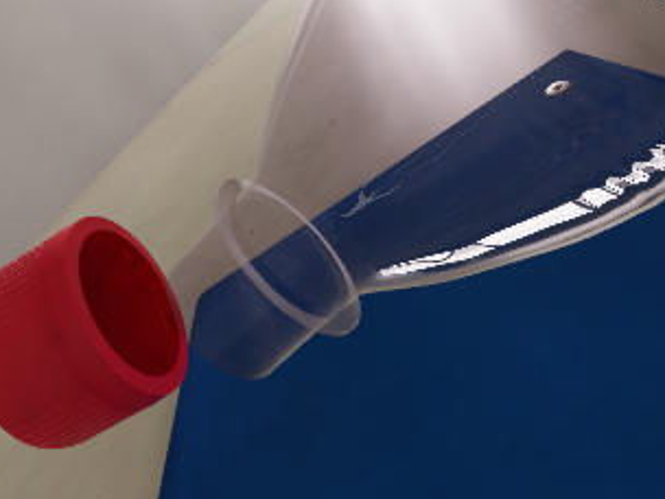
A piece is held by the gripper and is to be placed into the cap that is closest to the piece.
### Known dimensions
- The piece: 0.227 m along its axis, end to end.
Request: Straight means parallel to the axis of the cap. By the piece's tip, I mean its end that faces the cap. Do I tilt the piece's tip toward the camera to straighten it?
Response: Yes.
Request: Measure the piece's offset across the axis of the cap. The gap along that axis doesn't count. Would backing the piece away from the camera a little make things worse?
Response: Yes
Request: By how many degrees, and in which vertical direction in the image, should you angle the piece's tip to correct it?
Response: 13° up
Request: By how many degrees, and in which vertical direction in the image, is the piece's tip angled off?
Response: 13° down
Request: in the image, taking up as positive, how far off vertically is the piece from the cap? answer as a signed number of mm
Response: -9.9 mm
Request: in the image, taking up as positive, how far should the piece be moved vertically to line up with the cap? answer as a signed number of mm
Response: +9.9 mm
